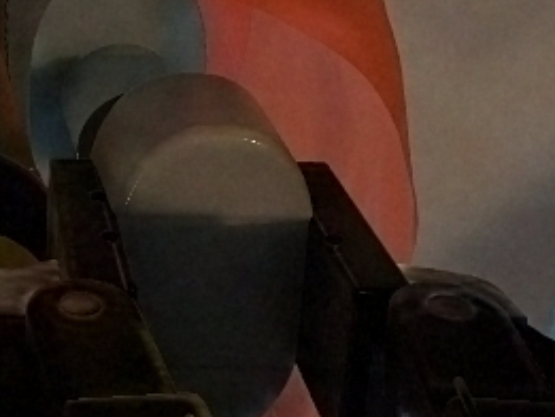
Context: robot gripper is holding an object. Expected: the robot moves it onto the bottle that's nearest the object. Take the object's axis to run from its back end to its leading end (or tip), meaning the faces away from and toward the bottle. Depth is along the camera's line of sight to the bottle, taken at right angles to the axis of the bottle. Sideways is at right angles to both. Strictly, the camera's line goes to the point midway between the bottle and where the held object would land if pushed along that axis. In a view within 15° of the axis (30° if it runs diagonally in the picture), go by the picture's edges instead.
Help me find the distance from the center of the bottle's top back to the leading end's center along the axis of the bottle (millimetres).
6

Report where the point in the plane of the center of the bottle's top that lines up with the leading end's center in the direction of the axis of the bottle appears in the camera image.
(166, 194)

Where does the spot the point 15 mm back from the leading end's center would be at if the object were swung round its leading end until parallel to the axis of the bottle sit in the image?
(206, 288)

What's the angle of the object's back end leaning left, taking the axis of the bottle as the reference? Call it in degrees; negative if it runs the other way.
1

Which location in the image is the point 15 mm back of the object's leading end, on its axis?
(198, 271)

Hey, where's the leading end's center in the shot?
(177, 220)

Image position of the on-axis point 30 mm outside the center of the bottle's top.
(194, 276)

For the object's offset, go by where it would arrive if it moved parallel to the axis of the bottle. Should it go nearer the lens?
Yes

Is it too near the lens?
No

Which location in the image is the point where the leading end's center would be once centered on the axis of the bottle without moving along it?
(149, 168)

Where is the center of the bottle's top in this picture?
(138, 143)

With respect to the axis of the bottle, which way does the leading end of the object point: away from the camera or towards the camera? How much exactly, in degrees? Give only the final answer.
11 degrees away
